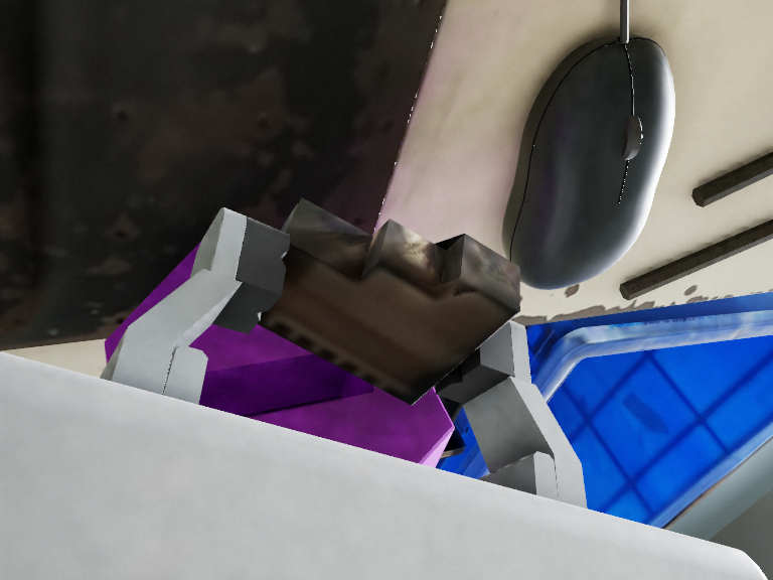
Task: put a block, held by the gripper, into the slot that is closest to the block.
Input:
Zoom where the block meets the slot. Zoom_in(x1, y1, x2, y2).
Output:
zoom_in(110, 100, 560, 550)
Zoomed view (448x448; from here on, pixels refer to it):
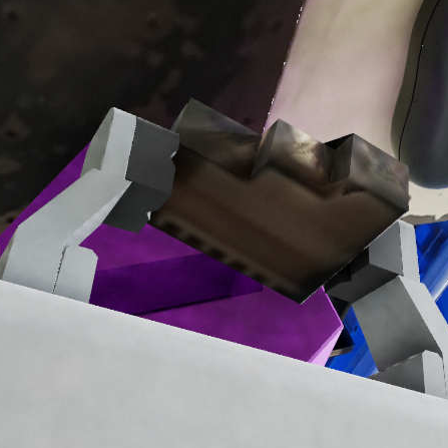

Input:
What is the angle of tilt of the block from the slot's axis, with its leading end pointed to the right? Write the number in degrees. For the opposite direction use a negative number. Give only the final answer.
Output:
-19

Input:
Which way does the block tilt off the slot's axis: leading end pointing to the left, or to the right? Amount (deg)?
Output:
19° left

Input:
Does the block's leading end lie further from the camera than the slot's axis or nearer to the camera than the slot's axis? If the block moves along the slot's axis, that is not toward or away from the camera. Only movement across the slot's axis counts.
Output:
Nearer

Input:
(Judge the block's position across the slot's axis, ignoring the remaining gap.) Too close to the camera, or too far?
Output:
Too close.

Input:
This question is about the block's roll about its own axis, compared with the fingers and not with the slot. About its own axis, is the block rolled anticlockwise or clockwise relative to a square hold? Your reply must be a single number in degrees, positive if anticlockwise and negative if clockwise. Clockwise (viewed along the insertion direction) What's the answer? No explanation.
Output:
-13

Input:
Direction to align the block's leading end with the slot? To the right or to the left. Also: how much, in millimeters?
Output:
10 mm left

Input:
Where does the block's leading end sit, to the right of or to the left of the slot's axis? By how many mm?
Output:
10 mm right

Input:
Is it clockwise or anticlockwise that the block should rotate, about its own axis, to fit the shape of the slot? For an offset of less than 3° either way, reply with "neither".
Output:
Anticlockwise

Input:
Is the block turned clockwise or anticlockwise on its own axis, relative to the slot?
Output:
Clockwise

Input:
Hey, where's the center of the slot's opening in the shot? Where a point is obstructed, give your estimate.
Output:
(171, 282)

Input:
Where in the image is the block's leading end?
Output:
(222, 238)

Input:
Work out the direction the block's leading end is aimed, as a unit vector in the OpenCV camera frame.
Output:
[-0.52, 0.60, 0.61]

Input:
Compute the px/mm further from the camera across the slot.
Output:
2.9

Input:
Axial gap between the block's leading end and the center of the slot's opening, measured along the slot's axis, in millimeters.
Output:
29 mm

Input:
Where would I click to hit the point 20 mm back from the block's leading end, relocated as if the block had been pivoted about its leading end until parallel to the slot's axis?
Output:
(236, 180)

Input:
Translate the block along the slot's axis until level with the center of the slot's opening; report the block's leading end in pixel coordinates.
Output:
(205, 308)
